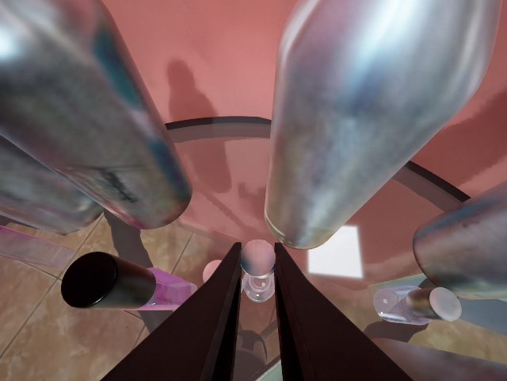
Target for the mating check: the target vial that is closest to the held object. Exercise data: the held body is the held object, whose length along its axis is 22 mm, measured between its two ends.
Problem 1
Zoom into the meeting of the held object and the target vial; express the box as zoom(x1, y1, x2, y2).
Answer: zoom(210, 210, 310, 310)
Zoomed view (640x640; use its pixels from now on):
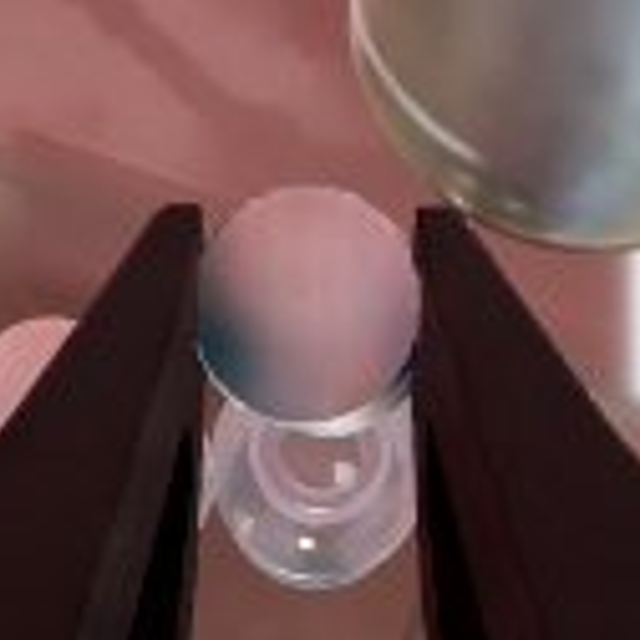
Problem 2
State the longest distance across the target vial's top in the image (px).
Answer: 138
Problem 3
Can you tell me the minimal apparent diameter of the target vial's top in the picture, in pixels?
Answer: 127
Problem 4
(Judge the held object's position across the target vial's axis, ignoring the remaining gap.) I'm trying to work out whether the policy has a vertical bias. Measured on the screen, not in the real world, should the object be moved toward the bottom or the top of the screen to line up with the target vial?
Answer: Bottom
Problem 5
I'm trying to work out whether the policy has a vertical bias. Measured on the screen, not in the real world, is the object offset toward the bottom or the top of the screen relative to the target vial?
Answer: Top
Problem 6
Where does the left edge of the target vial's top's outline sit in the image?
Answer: [256, 442]
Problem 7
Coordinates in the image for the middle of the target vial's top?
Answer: [320, 442]
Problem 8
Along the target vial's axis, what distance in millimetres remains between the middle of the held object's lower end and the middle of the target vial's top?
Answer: Unclear from nearly end-on: about 16 to 32 mm. A look from the side would help.
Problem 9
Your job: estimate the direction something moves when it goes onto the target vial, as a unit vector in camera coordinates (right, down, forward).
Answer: [0.01, 0.46, 0.89]
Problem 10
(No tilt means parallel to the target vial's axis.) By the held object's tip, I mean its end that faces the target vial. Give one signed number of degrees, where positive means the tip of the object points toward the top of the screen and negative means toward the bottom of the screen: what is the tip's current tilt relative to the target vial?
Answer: 5
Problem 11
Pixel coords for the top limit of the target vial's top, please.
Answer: [320, 374]
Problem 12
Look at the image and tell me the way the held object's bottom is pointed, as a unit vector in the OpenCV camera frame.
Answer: [0.11, 0.38, 0.92]
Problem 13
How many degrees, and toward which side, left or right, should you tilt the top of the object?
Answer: 6 degrees, right
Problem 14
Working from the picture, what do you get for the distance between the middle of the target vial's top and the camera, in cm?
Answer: 15.0 cm
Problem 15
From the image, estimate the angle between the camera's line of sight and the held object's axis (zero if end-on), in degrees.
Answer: 7
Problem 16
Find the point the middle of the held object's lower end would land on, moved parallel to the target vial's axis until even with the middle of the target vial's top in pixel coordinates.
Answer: [324, 371]
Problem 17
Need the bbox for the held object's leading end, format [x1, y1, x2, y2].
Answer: [231, 231, 426, 436]
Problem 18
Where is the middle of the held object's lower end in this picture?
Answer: [328, 331]
